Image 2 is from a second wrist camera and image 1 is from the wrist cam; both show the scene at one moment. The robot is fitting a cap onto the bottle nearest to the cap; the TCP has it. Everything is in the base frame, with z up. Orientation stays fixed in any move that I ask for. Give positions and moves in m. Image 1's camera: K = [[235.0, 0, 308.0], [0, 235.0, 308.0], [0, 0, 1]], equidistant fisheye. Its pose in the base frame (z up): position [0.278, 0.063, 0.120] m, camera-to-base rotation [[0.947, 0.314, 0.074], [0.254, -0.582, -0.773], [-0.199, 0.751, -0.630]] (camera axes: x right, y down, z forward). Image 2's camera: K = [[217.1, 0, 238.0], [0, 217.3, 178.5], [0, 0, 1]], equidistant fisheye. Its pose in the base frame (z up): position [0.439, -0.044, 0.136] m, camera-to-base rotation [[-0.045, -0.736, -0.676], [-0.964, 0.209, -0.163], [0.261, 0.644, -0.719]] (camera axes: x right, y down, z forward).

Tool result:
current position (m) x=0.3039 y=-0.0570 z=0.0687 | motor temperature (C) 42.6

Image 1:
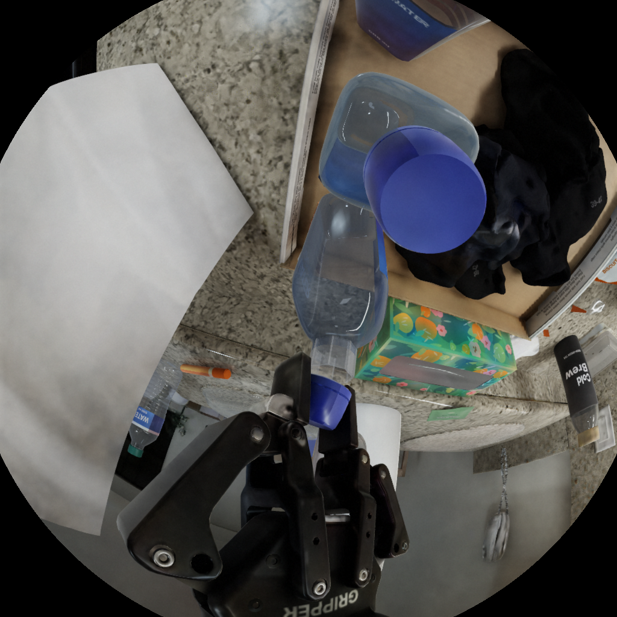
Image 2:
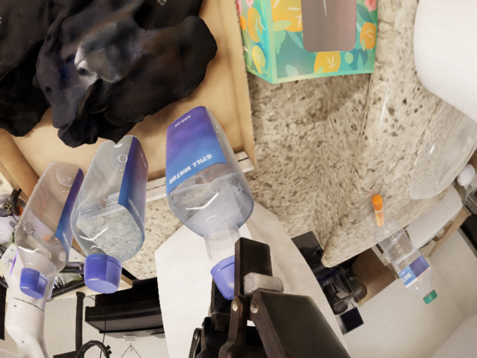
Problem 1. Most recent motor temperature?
42.6 C
